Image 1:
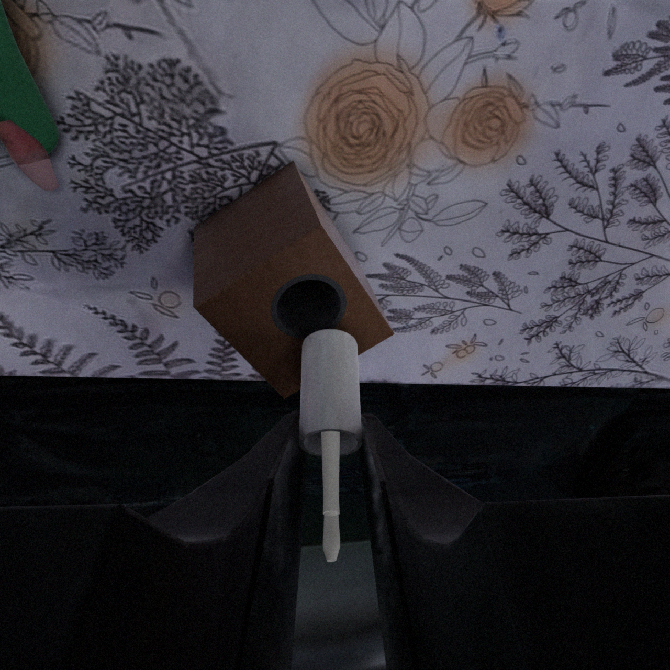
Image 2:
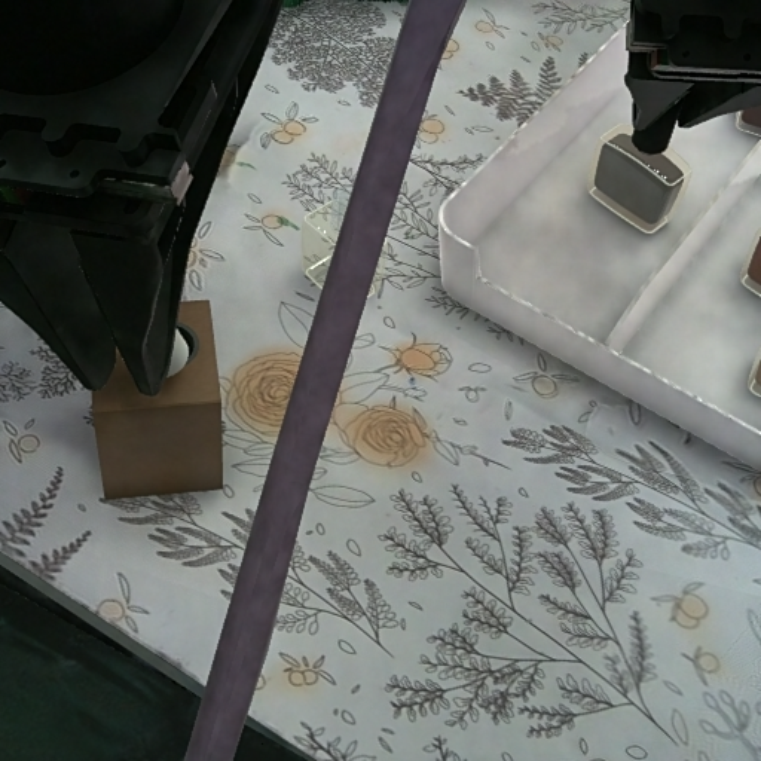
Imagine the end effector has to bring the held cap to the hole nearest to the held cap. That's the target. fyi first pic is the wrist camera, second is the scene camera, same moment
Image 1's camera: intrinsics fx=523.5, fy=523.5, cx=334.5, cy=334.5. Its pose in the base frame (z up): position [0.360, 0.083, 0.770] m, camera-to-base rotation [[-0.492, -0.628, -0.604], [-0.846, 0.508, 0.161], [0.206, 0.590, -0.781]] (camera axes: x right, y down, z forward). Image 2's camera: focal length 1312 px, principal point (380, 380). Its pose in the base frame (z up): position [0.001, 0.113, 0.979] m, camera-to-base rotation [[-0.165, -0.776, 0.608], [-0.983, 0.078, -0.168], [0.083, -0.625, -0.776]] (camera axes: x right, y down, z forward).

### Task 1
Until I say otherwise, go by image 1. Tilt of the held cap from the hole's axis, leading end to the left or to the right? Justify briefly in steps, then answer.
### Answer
Leading end at (329, 344)
50 mm back along its center line: (331, 525)
If it were straight, that would be at (377, 491)
The difference has a component of 56.3 px to the left
At about 4.7 px/mm, that's 56.3 / 4.7 = 12.0 mm
Its back end leans asin(12.0 / 50) = 14° that way, so its leading end points to the right
=> Right

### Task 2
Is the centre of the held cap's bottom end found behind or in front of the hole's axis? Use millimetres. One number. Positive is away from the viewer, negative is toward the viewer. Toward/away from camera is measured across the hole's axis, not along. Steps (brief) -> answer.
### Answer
Image 1: leading end at (329, 344), hole at (309, 307)
Image 2: leading end at (166, 357), hole at (166, 345)
Let g be the gap along the axis, d the offset away from image 1's camera, and s the offset to the right in image 1
s ≈ 2.4 mm
In image 1 it looks 11.5 mm out along the axis: 0.57 g + 0.82 d - 0.01 s = 11.5
In image 2 it looks -3.9 mm out along the axis: 0.65 g - 0.73 d - 0.21 s = -3.9
Solving: g = 5.9 mm, d = 9.9 mm
=> 9.9

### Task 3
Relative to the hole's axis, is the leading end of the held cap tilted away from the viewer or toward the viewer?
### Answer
Toward
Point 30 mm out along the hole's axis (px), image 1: (330, 378)
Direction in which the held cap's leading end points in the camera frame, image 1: [-0.01, -0.79, 0.62]
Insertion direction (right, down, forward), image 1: [-0.21, -0.59, 0.78]
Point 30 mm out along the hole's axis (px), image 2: (162, 281)
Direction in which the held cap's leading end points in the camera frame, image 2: [0.19, 0.47, 0.86]
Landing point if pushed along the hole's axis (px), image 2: (166, 369)
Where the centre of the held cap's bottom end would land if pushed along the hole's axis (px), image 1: (325, 331)

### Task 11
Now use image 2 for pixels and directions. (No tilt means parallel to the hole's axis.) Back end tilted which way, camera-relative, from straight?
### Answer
Toward the camera.
